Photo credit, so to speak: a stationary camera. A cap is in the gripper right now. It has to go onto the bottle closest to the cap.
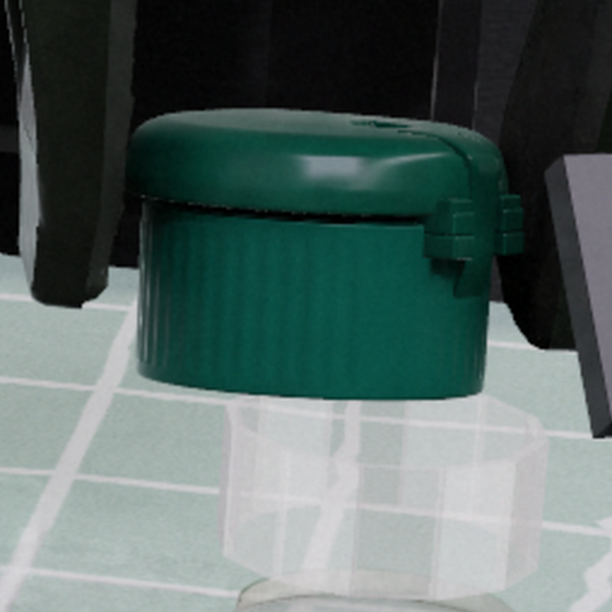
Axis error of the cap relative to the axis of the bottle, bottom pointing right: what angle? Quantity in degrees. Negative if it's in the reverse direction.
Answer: 1
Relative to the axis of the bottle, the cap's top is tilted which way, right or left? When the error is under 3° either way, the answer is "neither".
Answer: neither
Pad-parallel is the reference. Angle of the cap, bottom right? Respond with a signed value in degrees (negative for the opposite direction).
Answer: 3
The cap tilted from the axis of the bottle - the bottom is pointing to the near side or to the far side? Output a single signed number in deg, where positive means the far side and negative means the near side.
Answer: -10
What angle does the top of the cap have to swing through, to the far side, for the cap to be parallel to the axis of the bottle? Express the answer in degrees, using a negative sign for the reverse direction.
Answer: -10
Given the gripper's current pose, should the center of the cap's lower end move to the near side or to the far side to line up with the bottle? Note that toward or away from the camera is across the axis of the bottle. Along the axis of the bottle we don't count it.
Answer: far side
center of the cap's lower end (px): (309, 383)
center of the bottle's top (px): (385, 422)
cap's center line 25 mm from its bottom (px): (322, 121)
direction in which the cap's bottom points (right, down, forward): [-0.05, 0.99, 0.11]
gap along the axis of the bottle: 0.44 cm
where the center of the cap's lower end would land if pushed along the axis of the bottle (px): (305, 427)
